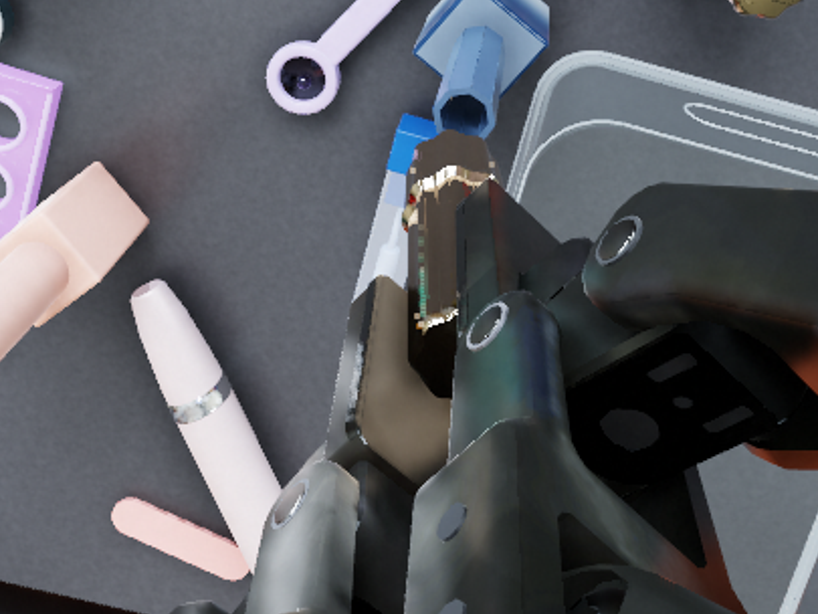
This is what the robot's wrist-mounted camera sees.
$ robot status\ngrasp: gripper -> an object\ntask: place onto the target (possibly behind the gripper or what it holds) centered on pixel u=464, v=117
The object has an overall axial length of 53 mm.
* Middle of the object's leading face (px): [452, 171]
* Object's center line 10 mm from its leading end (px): [455, 198]
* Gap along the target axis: 29 mm
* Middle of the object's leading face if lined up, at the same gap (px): [450, 173]
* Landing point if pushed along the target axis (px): [465, 116]
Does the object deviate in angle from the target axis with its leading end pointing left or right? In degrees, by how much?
9° left
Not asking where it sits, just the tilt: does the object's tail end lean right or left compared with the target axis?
Right
